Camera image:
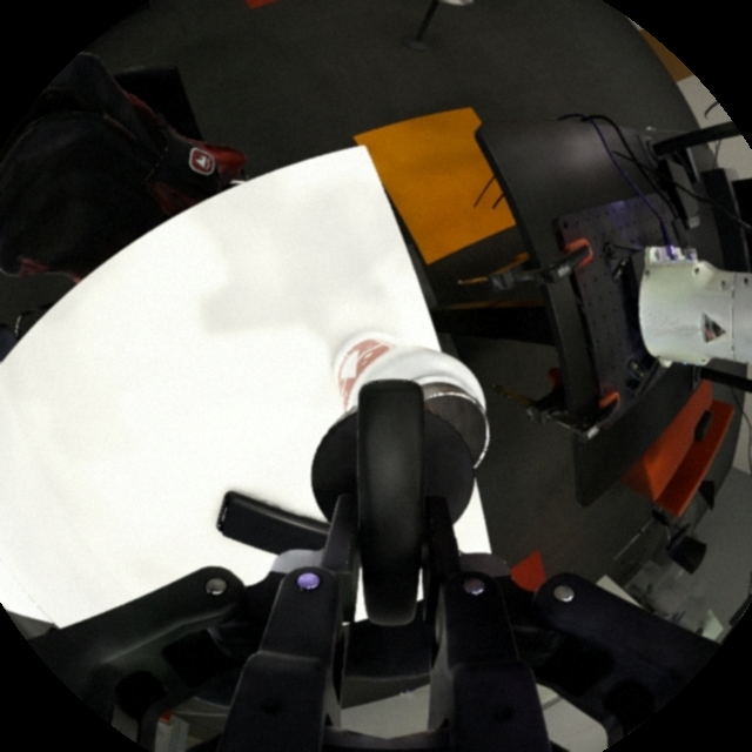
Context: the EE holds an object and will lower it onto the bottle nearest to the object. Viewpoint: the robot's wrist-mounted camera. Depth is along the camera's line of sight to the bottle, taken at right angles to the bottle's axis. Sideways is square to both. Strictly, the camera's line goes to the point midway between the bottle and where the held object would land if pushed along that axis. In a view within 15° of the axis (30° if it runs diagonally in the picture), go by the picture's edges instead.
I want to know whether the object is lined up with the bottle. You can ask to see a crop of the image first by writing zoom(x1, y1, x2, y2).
zoom(170, 250, 570, 650)
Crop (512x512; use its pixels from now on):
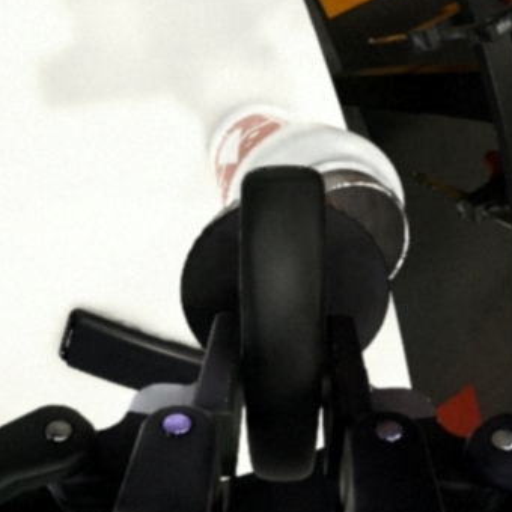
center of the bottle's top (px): (350, 248)
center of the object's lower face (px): (285, 274)
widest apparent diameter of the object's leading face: 180 px
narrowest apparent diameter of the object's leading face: 164 px
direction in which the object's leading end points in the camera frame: [0.06, -0.12, 0.99]
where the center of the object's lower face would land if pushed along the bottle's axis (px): (279, 262)

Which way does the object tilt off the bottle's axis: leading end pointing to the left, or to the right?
right

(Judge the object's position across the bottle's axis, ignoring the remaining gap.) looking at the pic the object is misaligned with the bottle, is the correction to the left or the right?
to the right

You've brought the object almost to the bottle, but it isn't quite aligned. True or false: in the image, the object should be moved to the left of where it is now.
False

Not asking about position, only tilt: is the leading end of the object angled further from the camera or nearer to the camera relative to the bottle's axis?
further

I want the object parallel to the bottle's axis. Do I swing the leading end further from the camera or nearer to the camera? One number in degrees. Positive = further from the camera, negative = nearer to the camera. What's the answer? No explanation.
-12

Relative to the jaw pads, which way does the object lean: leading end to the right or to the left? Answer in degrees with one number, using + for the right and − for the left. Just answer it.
1
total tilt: 15°
